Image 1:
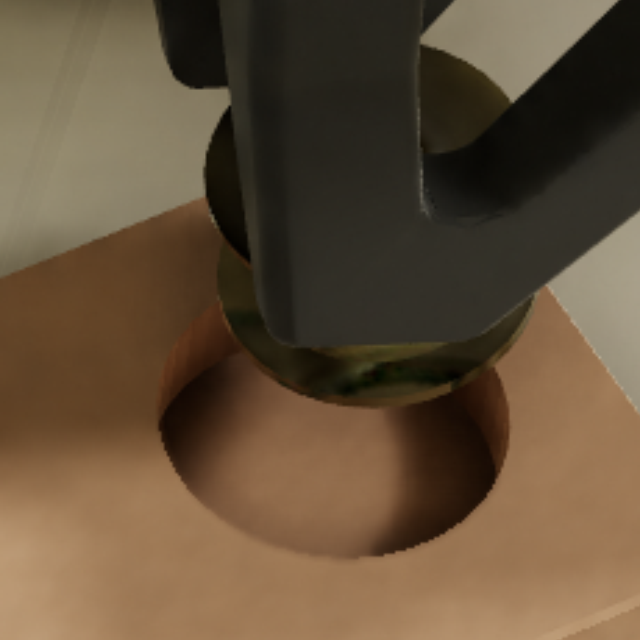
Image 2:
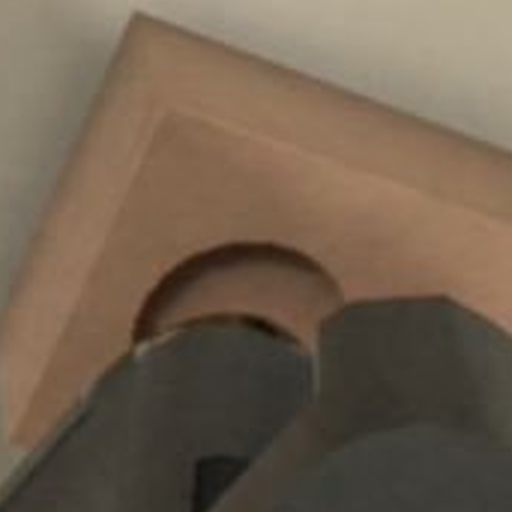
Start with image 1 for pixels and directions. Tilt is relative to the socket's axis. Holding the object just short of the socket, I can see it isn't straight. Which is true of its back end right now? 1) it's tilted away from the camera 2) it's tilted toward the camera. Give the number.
2

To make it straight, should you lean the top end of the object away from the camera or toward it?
away

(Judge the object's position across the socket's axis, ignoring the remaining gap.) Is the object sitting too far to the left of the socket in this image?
No

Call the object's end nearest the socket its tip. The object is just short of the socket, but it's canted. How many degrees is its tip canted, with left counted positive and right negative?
-10°

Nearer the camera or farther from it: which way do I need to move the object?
Nearer the camera.
